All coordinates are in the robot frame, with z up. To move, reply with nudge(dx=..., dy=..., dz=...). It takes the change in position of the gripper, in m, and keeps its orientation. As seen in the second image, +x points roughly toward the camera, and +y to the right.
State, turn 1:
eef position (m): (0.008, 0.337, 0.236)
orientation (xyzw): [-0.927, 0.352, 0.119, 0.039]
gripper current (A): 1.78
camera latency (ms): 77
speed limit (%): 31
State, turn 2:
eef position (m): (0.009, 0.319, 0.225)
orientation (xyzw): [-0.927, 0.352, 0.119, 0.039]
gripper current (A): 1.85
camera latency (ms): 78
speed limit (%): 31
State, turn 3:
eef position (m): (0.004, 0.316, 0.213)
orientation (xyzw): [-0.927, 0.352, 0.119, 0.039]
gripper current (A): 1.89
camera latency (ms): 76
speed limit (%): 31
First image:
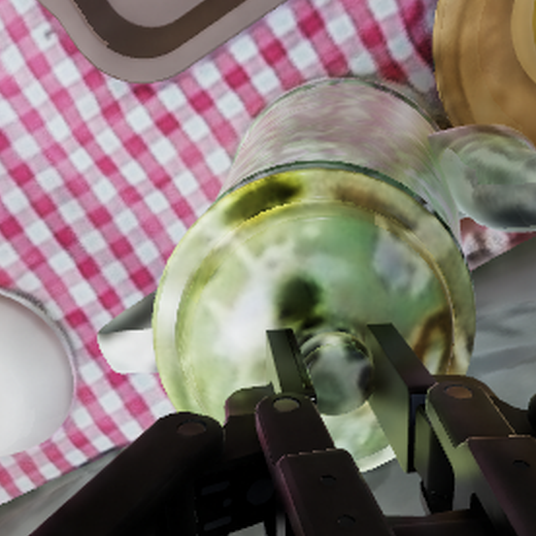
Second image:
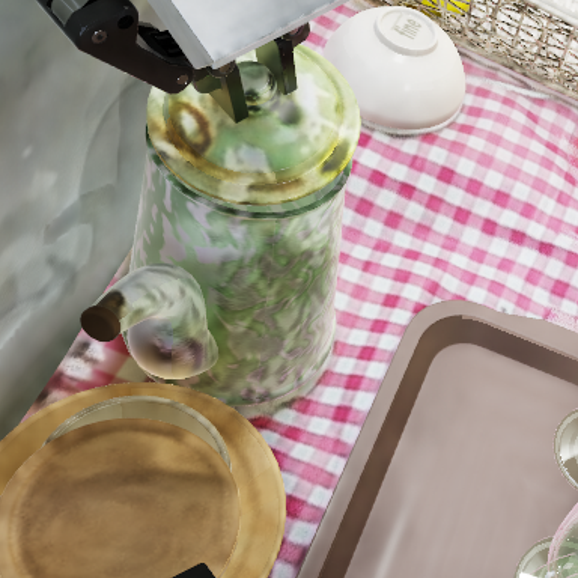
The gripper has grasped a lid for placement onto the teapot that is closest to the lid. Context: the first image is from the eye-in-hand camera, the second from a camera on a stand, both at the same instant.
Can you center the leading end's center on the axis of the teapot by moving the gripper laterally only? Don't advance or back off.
nudge(dx=0.000, dy=0.000, dz=0.000)
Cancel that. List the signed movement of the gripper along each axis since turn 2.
(-0.005, -0.003, -0.012)
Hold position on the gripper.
nudge(dx=0.000, dy=0.000, dz=0.000)
